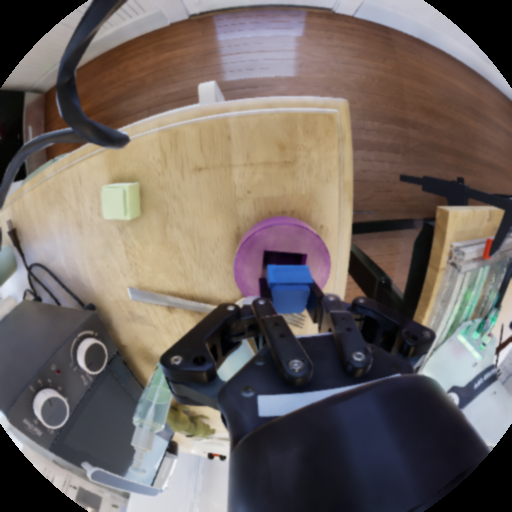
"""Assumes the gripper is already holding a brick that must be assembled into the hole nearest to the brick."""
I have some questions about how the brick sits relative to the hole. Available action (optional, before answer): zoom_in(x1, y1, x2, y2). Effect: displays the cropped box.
zoom_in(230, 220, 340, 330)
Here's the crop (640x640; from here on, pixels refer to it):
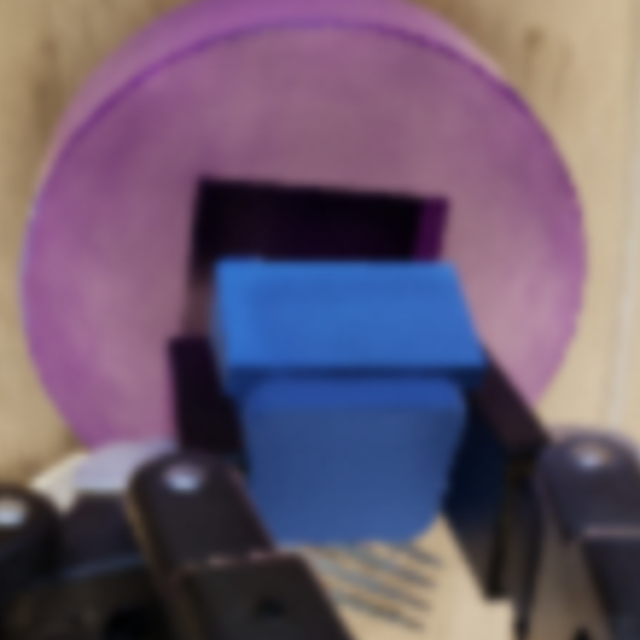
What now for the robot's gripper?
Swing the brick's tail end 14° towards the camera, pivoting on its leading end. Shift the brick 2 mm towards the camera. Then push it straight in.
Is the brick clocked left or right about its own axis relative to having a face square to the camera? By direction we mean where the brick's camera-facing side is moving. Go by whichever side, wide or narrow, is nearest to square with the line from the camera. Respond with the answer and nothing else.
Right
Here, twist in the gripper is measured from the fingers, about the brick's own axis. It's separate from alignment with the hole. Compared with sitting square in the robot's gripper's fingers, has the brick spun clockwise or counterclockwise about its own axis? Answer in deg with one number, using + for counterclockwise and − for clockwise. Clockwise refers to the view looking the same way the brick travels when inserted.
-2
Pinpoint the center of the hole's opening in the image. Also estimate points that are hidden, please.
(309, 301)
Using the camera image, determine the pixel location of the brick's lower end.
(321, 349)
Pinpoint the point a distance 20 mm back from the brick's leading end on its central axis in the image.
(342, 458)
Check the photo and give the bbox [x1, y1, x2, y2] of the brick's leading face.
[198, 259, 454, 428]
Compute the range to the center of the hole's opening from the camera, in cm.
17.8 cm
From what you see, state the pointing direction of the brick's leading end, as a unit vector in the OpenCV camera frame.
[-0.04, -0.61, 0.79]
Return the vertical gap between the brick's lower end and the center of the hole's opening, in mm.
10 mm
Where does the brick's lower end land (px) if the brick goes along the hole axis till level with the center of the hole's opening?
(313, 314)
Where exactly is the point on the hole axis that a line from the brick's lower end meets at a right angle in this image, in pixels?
(316, 336)
